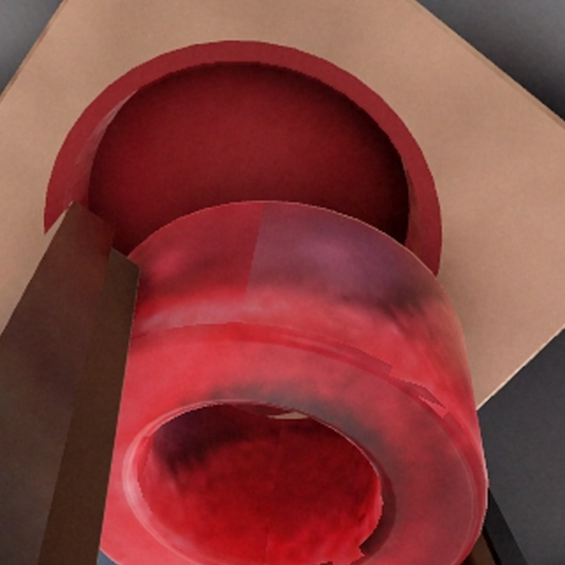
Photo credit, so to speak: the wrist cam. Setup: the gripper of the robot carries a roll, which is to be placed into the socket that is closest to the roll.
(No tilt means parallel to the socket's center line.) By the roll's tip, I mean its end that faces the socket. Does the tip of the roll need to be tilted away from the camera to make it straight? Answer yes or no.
yes
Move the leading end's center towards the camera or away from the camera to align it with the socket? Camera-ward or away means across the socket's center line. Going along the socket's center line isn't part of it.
towards
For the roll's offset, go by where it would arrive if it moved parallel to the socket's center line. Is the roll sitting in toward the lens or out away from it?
out
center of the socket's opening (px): (237, 242)
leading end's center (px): (277, 348)
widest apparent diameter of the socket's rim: 360 px
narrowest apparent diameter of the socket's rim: 336 px
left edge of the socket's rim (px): (62, 213)
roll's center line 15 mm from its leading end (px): (256, 494)
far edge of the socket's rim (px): (213, 398)
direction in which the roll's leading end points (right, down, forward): [0.16, -0.51, 0.84]
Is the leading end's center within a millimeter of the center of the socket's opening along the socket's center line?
no
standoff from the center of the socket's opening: 0.81 cm
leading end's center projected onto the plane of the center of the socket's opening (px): (280, 308)
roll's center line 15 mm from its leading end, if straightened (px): (268, 454)
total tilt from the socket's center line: 15°
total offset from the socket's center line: 0.79 cm
